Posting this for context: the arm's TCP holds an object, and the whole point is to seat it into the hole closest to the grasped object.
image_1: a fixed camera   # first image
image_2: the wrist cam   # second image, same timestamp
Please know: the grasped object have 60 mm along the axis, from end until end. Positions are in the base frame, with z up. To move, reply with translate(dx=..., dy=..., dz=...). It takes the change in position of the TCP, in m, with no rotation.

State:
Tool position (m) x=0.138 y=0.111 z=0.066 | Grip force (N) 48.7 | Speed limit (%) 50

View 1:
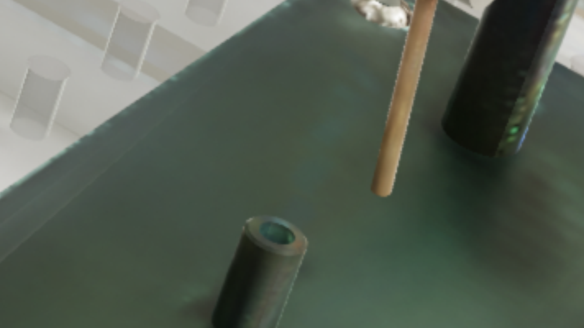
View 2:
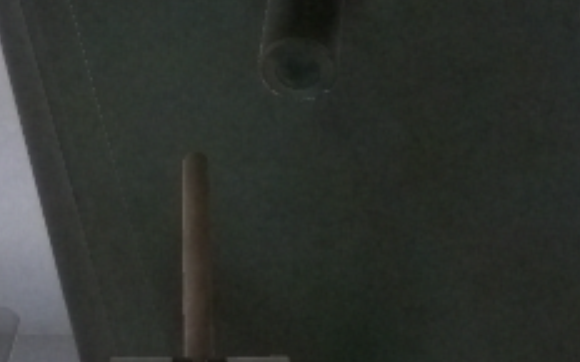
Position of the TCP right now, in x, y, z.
x=0.138 y=0.111 z=0.066
